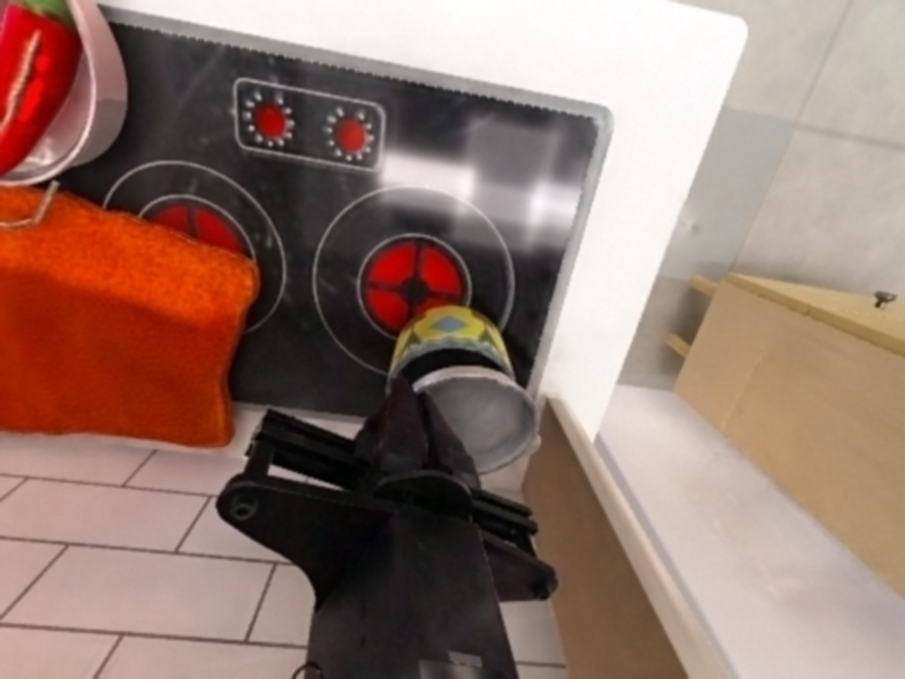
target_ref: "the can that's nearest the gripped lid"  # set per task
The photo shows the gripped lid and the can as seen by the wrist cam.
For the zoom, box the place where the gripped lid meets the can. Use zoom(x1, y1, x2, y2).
zoom(340, 280, 600, 540)
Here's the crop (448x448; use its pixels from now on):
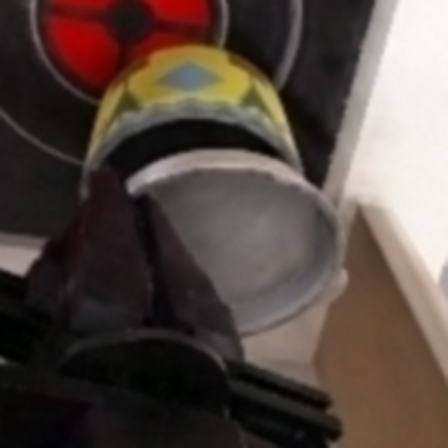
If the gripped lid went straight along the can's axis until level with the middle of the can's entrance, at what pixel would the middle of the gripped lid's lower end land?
(211, 219)
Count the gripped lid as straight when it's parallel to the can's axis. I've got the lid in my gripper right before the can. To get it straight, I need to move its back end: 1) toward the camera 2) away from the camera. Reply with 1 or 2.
1
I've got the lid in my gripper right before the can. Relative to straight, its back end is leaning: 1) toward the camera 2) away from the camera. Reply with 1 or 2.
2
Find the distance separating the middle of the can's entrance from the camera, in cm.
18.9 cm
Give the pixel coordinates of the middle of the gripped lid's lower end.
(212, 233)
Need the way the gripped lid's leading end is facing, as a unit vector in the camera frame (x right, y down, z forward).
[-0.05, -0.59, 0.80]
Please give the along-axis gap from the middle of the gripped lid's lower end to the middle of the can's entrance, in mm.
6.6
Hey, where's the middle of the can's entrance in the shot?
(194, 218)
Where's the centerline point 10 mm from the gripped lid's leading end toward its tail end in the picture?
(215, 264)
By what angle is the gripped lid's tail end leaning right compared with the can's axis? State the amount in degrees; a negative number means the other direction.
1
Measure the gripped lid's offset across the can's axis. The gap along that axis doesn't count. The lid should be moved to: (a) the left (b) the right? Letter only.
a
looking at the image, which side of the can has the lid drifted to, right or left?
right
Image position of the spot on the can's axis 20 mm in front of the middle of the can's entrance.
(195, 264)
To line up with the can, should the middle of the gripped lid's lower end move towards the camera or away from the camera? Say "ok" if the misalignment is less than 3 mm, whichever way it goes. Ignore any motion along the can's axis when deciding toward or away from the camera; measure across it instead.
ok
